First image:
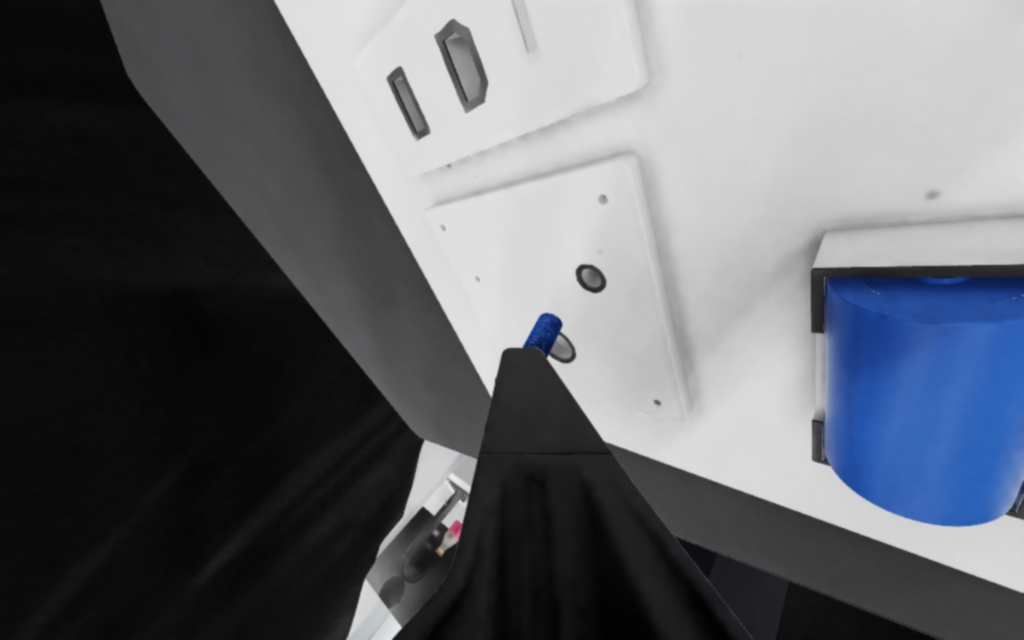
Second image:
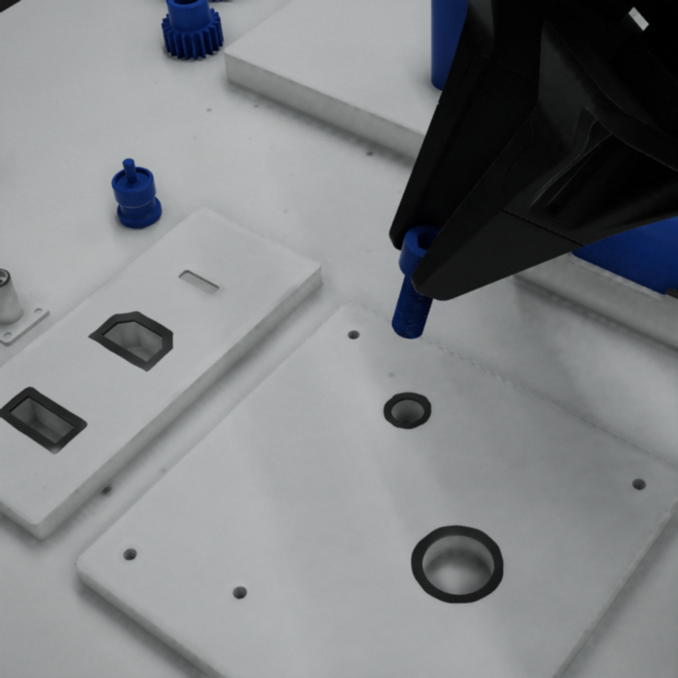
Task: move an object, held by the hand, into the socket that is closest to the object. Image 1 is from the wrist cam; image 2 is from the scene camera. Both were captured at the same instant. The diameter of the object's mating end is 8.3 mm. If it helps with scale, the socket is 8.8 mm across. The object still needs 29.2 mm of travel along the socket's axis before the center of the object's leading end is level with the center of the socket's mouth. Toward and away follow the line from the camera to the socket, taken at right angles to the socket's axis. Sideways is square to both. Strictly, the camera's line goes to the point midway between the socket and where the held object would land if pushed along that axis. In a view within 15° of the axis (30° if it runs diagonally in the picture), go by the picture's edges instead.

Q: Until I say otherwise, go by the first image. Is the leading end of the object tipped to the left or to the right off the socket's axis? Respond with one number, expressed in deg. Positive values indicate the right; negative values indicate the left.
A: -12
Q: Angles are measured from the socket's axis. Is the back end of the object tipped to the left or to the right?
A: right
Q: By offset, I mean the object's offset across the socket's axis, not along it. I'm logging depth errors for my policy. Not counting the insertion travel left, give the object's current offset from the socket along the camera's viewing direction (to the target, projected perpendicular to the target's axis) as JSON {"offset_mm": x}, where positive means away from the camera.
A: {"offset_mm": -2.7}
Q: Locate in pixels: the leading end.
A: (550,321)
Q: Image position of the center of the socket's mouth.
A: (590,278)
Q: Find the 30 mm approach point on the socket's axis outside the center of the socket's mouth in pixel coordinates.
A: (545,324)
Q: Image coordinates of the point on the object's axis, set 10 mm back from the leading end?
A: (539,343)
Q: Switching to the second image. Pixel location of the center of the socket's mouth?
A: (407,410)
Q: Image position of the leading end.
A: (407,327)
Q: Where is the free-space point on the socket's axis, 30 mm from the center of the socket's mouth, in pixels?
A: (405,333)
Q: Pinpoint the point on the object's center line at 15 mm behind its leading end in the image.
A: (419,283)
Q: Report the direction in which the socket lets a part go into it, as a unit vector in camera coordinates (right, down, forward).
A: [0.06, 0.68, 0.73]
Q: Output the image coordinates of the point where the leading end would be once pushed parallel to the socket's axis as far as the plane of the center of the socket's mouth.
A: (409,402)
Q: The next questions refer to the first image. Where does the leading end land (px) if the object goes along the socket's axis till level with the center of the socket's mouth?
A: (595,275)
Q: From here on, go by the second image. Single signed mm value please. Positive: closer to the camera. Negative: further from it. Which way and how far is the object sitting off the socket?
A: -2.7
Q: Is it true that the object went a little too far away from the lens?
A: Yes
